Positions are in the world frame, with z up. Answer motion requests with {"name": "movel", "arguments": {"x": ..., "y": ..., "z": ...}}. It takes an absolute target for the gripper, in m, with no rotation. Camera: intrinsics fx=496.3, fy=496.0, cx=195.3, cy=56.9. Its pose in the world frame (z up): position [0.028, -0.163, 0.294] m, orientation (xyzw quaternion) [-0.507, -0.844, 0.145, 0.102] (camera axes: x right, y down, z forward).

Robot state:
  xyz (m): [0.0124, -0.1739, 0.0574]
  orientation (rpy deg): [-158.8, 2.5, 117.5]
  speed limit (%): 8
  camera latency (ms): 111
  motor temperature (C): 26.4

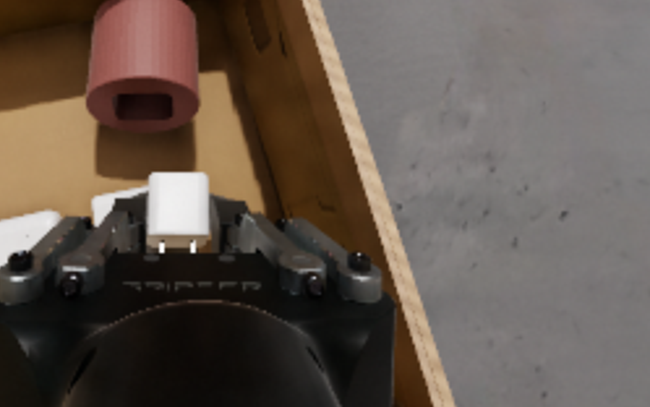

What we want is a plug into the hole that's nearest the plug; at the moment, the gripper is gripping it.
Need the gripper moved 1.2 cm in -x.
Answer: {"name": "movel", "arguments": {"x": 0.0004, "y": -0.1739, "z": 0.0574}}
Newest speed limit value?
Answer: 8%
